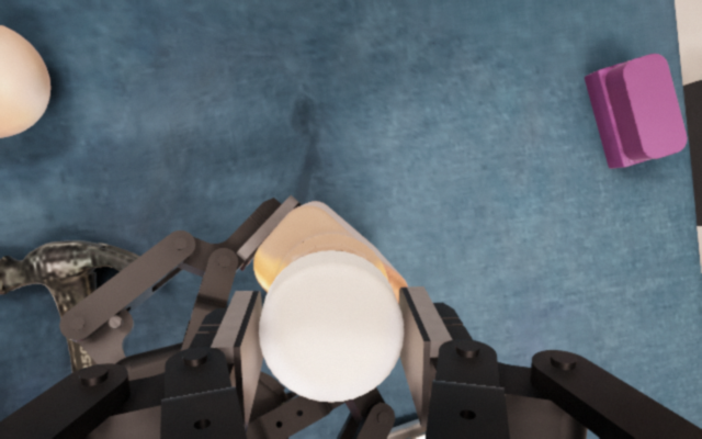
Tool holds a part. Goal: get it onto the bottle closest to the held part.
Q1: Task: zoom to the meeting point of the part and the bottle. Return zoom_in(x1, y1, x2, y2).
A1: zoom_in(200, 199, 440, 439)
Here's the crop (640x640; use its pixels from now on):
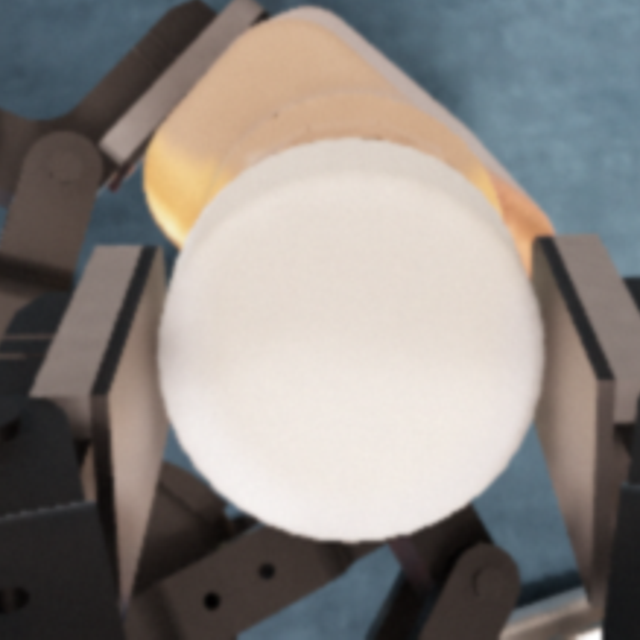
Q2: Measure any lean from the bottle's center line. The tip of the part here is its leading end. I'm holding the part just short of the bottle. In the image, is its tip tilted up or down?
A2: Up
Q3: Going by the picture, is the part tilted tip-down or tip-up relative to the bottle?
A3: tip-up
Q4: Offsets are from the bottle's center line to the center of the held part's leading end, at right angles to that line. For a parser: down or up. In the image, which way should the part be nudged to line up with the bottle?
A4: up
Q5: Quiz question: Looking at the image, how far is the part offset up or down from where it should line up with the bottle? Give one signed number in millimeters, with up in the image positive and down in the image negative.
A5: -2.0 mm
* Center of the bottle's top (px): (354, 261)
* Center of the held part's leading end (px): (351, 311)
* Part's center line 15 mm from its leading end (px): (352, 365)
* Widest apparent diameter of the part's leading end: 358 px
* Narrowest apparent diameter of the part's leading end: 339 px
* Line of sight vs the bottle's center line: 11°
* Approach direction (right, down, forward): [-0.05, -0.04, 1.00]
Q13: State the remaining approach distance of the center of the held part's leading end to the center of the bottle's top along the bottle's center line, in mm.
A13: Unclear when looking along the axis: roughly 6 to 25 mm. A look from the side would settle it.
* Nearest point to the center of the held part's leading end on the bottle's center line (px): (356, 294)
